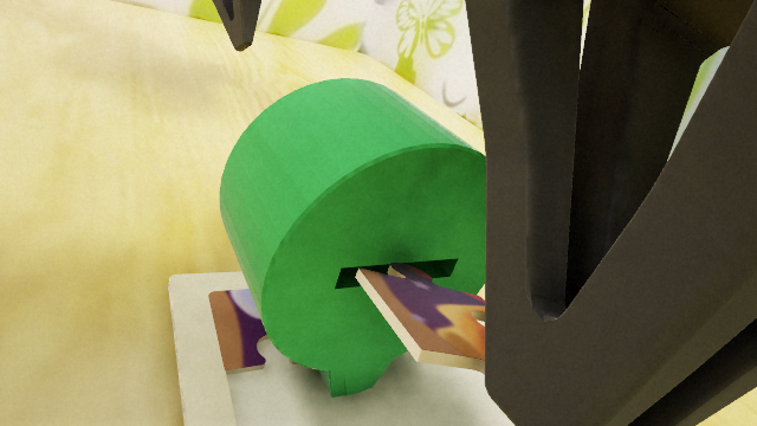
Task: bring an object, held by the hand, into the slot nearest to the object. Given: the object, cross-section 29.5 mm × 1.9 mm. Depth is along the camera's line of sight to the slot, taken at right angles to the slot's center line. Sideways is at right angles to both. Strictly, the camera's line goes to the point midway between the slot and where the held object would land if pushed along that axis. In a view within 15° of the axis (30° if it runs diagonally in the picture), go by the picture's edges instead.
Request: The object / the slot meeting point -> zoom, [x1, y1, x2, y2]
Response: [230, 106, 550, 426]
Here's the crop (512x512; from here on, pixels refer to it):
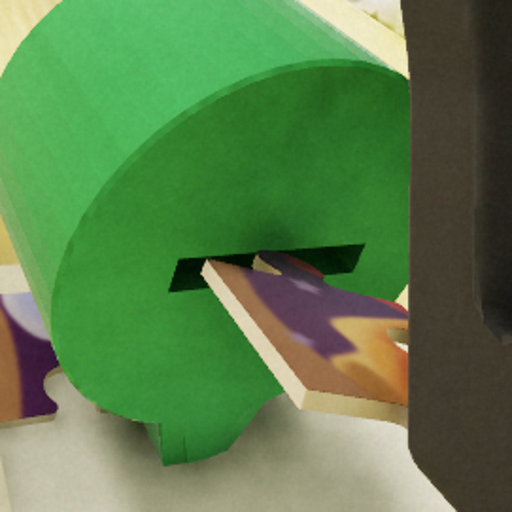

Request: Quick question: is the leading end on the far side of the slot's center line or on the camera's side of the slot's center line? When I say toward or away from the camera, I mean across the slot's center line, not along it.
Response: Camera's side

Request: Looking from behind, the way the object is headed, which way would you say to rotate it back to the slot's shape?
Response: Counterclockwise.

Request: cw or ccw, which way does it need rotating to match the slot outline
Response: ccw

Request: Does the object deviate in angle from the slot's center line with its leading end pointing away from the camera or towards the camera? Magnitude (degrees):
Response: 20° away

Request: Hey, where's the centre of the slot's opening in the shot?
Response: (274, 266)

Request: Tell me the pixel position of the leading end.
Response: (274, 257)

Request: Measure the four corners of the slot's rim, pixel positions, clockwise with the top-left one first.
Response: (178, 258), (366, 243), (352, 272), (167, 292)

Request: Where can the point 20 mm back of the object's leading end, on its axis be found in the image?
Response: (339, 322)

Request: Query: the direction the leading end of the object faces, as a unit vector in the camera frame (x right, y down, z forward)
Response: [-0.33, -0.27, 0.90]

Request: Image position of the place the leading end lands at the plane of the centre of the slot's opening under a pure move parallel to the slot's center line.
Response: (269, 251)

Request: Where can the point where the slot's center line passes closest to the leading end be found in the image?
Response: (279, 272)
